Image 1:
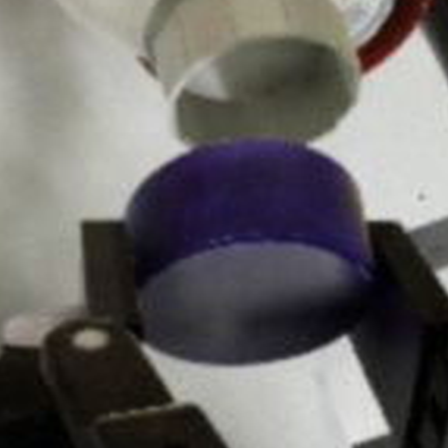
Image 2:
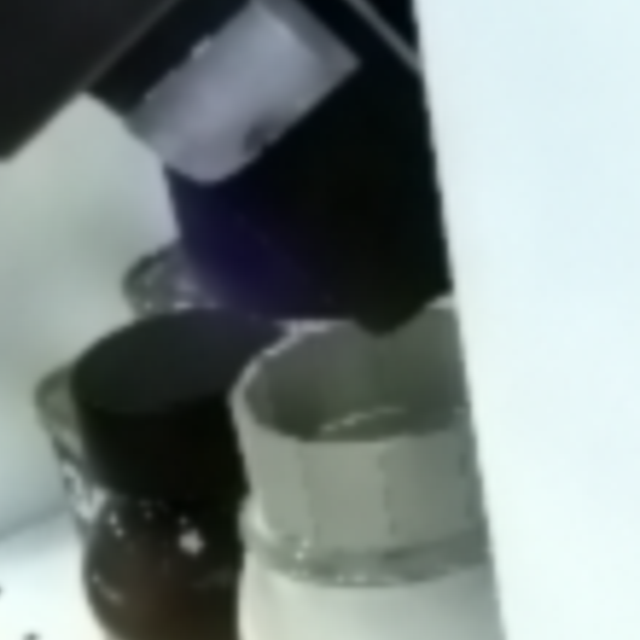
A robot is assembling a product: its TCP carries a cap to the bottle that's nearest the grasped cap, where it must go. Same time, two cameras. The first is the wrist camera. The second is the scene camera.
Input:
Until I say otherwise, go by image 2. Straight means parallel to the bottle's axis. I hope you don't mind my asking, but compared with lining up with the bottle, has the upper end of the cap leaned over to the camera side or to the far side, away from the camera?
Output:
Camera side
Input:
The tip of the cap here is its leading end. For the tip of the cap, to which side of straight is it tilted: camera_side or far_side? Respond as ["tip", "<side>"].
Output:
["tip", "far_side"]
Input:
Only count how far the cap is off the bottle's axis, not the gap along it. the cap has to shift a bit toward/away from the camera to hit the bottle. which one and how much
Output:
away, 8.6 mm
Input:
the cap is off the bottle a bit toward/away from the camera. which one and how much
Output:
toward, 8.6 mm
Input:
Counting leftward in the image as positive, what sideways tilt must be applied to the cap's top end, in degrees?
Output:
-2°
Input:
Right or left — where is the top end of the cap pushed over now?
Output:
It is pushed over to the left.
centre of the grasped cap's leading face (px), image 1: [240, 216]
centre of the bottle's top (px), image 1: [265, 101]
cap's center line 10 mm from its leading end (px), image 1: [246, 268]
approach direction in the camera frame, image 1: [-0.08, -0.80, 0.59]
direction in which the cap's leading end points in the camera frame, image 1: [0.02, -0.79, 0.62]
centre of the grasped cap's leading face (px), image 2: [368, 229]
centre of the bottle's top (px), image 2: [375, 373]
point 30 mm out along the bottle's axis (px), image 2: [338, 144]
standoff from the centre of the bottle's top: 22.5 mm
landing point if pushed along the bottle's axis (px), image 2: [396, 403]
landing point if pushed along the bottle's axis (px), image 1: [216, 110]
